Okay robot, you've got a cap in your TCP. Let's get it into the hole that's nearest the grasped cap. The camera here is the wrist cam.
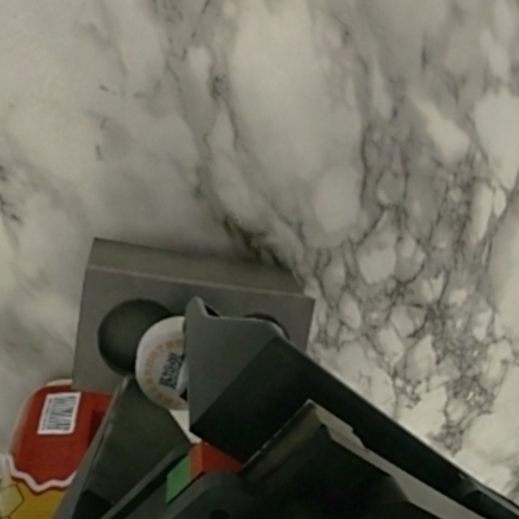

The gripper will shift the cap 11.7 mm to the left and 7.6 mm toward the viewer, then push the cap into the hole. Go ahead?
No. Tilt the cap's back end 11.4 degrees to the right, pivoting on its leading end. Then make that move, and slide it straight in.
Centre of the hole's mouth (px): [139, 340]
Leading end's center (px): [182, 358]
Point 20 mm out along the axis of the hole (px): [143, 356]
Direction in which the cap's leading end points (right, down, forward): [-0.05, -0.10, 0.99]
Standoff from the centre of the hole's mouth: 14.1 mm
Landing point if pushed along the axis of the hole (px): [175, 346]
